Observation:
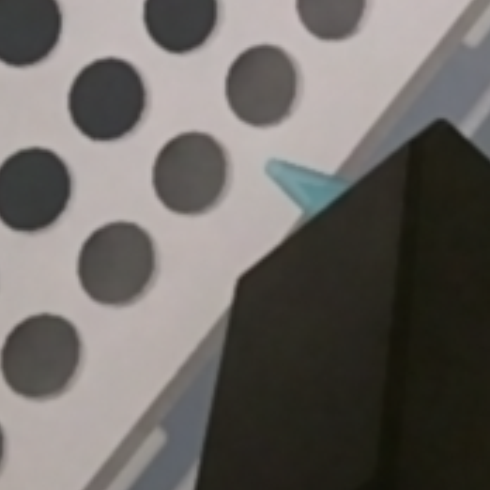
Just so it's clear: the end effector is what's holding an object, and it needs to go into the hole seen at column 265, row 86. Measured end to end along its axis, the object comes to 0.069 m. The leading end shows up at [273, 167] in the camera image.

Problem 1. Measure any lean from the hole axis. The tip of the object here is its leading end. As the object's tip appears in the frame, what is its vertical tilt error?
Tip tilted up

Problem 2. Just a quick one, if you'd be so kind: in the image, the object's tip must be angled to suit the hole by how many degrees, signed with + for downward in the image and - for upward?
+4°
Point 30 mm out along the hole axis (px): [387, 113]
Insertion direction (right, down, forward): [-0.39, 0.03, 0.92]

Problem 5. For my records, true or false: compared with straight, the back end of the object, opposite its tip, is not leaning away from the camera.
True

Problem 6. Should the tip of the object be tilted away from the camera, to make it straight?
No

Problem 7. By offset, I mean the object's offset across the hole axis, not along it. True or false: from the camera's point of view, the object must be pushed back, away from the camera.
True

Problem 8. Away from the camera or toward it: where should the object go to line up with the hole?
Away from it
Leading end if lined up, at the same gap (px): [320, 98]

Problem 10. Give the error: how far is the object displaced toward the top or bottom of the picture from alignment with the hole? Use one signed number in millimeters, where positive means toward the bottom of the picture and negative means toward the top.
+6.8 mm

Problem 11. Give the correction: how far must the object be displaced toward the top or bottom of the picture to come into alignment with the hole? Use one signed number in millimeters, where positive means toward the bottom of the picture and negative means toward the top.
-6.8 mm
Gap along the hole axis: 14.4 mm
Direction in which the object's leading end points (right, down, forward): [-0.32, -0.02, 0.95]
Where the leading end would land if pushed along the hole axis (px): [220, 151]
